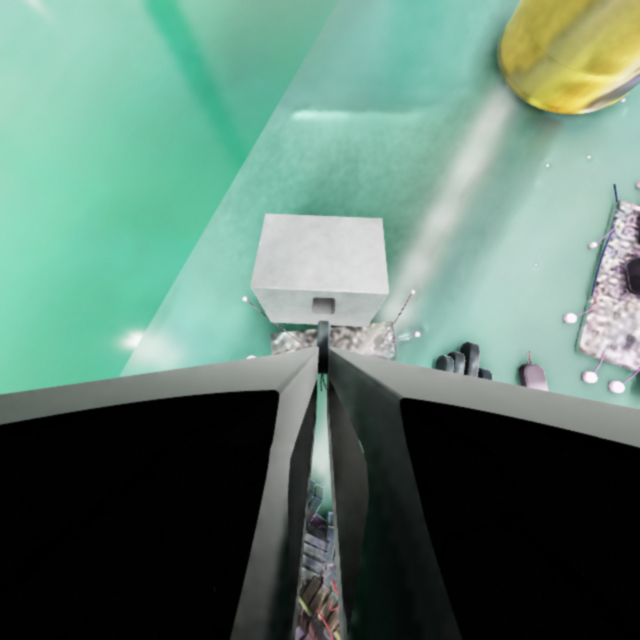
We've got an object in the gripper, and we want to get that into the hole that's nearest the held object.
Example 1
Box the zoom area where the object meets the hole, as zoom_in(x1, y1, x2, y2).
zoom_in(240, 220, 410, 390)
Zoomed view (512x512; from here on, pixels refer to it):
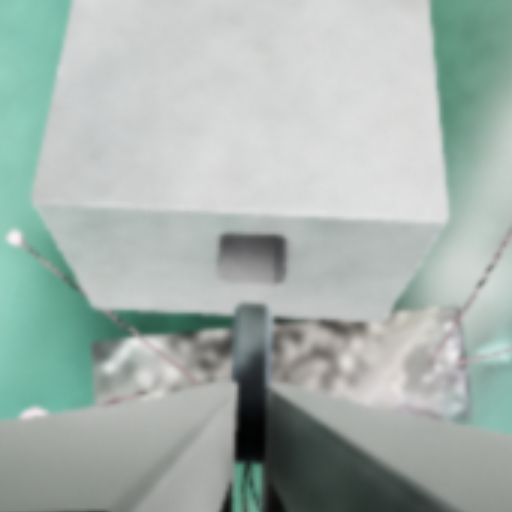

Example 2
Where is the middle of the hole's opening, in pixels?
(251, 261)

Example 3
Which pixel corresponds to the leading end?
(253, 302)

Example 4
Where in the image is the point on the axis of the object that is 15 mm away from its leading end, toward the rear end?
(249, 412)

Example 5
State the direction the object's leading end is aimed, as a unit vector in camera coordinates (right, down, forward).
[0.03, -0.99, 0.10]

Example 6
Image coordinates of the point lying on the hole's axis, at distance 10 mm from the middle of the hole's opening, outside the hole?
(248, 325)

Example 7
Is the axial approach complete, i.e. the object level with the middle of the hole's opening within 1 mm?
No

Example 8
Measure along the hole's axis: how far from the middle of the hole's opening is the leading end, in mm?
7.3 mm

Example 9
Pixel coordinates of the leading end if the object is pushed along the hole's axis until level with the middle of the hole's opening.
(255, 255)

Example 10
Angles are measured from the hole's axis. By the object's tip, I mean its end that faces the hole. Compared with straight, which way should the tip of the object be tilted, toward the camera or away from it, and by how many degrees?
Away from the camera, 17°

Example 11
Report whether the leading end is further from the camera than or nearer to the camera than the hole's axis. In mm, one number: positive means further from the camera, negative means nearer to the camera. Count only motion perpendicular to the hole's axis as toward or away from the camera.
-1.9

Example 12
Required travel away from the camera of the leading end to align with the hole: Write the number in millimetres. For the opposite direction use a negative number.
1.9

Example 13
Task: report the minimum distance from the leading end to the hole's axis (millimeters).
2.0
